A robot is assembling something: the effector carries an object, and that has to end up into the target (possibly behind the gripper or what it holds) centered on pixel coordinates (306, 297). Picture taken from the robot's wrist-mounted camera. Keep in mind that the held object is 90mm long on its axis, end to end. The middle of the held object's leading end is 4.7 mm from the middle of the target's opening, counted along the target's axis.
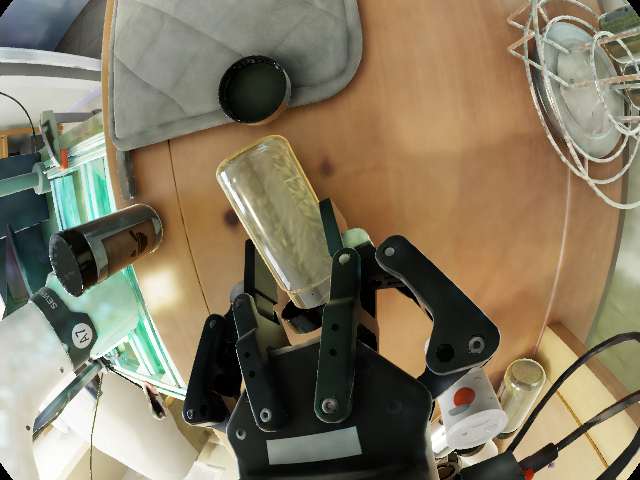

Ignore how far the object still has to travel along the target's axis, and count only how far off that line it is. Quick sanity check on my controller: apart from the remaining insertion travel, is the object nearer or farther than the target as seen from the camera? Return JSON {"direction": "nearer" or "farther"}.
{"direction": "nearer"}
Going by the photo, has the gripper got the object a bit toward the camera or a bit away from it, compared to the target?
A bit toward the camera, 16.9 mm.
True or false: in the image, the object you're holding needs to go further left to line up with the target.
True
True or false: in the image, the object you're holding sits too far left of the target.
False
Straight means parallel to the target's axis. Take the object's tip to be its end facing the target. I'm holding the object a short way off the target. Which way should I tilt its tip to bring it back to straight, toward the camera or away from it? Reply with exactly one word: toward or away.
toward
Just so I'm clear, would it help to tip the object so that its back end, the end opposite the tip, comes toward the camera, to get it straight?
No
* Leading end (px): (322, 287)
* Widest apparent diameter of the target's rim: 62 px
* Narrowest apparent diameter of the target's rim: 20 px
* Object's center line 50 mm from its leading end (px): (281, 214)
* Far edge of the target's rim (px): (301, 289)
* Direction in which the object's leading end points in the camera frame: [0.45, 0.85, 0.27]
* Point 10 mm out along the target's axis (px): (297, 285)
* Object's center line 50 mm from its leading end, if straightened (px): (272, 219)
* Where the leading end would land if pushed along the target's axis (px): (327, 292)
